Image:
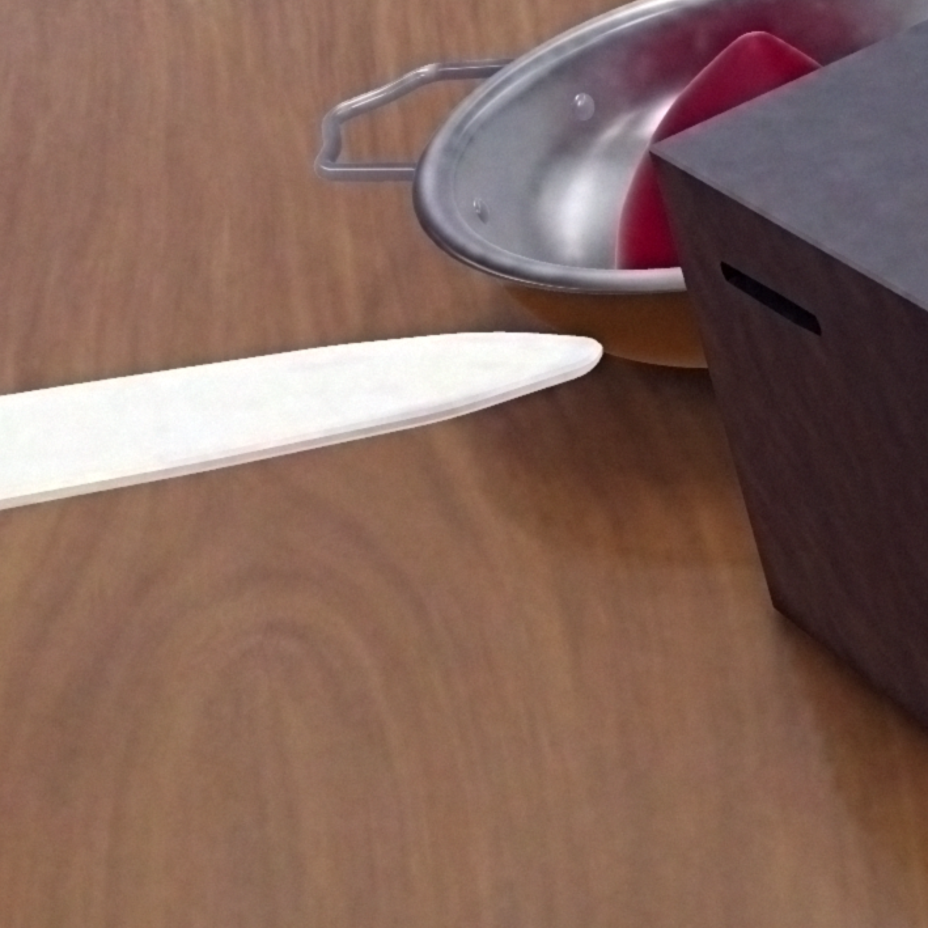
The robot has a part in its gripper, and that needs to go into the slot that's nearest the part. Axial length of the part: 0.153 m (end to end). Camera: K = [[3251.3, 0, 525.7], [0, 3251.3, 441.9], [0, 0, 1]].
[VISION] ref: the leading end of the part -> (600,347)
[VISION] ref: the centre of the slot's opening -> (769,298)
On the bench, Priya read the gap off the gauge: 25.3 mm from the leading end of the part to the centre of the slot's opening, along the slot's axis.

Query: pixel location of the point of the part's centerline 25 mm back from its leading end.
(381,385)

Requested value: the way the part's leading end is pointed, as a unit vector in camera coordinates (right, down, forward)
[0.91, -0.16, 0.39]

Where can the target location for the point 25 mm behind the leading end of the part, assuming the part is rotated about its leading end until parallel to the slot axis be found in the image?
(392,446)

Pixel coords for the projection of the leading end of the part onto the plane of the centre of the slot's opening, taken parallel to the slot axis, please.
(804,251)

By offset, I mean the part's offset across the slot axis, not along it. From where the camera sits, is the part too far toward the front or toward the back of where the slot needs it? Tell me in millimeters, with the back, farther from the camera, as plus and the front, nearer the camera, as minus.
-16 mm

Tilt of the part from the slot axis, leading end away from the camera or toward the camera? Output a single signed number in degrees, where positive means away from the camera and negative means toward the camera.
+8

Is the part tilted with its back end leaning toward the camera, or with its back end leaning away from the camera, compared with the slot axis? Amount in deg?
8° toward

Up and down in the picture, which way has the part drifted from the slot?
Up

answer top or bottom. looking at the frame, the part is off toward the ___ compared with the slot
top

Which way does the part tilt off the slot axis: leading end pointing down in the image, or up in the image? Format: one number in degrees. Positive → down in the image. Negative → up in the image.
+14

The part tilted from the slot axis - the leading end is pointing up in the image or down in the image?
Down
